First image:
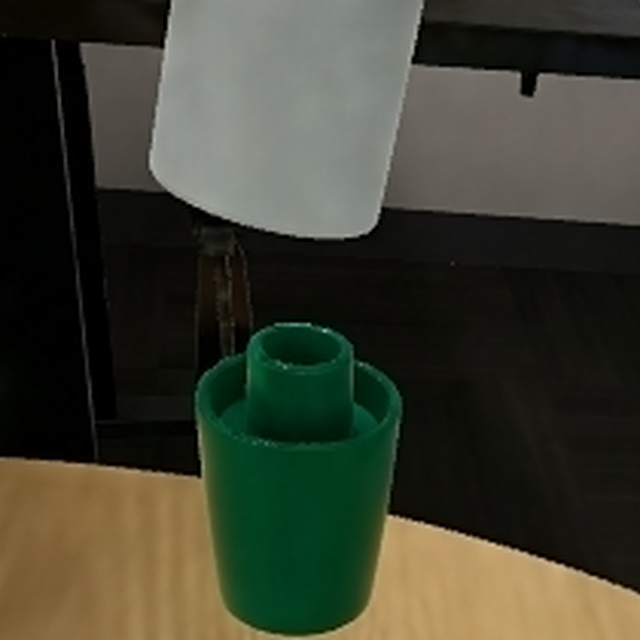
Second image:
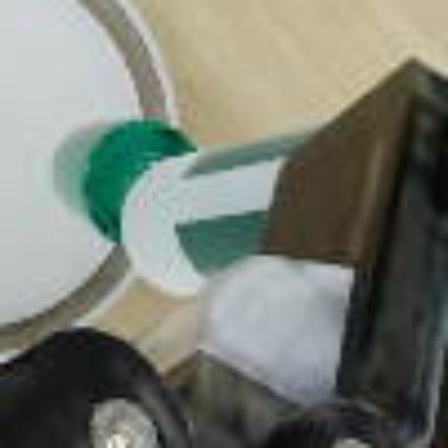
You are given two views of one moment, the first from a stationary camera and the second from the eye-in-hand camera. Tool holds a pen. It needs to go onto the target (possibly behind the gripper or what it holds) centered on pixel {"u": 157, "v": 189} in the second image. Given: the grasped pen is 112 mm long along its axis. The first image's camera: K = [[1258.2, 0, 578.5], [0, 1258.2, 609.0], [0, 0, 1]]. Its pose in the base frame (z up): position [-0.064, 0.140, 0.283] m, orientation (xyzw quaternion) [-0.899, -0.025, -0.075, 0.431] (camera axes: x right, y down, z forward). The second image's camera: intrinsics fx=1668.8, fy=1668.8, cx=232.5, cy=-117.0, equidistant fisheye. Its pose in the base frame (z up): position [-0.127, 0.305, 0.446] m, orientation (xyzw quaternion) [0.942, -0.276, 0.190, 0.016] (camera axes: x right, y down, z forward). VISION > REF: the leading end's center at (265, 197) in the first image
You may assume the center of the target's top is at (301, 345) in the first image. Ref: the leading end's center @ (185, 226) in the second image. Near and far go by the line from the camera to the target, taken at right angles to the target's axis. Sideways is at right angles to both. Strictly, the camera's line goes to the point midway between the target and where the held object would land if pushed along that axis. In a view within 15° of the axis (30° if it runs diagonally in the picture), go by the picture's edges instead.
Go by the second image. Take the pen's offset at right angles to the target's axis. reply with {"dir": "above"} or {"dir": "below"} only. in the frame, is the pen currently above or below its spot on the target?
{"dir": "below"}
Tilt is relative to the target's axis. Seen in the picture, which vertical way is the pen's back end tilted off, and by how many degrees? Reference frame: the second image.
Up, 11°
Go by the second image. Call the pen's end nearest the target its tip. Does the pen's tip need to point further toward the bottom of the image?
No
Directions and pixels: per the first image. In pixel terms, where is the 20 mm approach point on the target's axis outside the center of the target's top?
(306, 120)
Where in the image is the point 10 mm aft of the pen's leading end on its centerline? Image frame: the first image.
(287, 70)
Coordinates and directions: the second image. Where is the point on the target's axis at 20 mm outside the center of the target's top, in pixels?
(208, 204)
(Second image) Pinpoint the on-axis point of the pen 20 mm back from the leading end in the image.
(249, 215)
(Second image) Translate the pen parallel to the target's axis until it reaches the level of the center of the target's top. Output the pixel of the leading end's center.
(150, 214)
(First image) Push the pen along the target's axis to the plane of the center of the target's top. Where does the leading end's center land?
(265, 352)
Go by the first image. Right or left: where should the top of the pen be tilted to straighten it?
left
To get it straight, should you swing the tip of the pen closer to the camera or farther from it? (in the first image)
farther
